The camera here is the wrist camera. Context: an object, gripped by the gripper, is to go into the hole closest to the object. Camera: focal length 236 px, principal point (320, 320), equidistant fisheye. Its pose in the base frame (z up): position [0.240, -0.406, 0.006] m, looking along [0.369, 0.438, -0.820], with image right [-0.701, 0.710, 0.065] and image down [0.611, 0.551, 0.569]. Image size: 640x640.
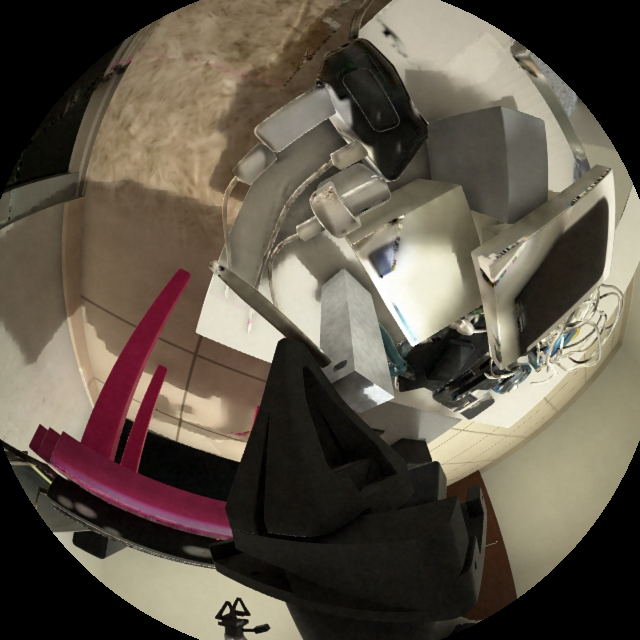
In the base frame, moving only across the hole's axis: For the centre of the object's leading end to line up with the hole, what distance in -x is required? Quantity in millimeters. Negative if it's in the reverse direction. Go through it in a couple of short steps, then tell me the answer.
Move down in the image ≈ -3.1 mm, along [0.84, 0.00, 0.54]
Move away from the camera ≈ -5.7 mm, along [0.54, 0.00, -0.84]
x: -3.1 × 0.84 + -5.7 × 0.54 = -5.7 mm
Final answer: 5.7
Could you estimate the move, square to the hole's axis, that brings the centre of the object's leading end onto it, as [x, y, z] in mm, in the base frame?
[-5.6, 0.0, 3.2]
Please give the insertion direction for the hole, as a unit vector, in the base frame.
[0.00, 1.00, 0.00]
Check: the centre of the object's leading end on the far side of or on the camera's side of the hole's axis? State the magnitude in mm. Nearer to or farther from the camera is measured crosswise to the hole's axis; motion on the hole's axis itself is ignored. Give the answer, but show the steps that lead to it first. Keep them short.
Leading end at (328, 365), hole at (340, 365)
Gap along the axis ≈ 2.2 mm
Pushed straight in, it lands at (331, 367)
Its miss has a component of 6.6 px away from the camera
Scale that way ≈ 1.16 px/mm
Offset = 6.6 / 1.16 = 5.7 mm
Final answer: Far side, 5.7 mm
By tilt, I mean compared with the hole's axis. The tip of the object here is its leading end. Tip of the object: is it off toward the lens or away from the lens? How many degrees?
Toward the lens, 14°
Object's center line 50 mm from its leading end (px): (251, 298)
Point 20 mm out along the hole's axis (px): (310, 345)
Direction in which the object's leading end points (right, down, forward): [0.73, 0.66, 0.20]
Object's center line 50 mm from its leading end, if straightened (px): (245, 308)
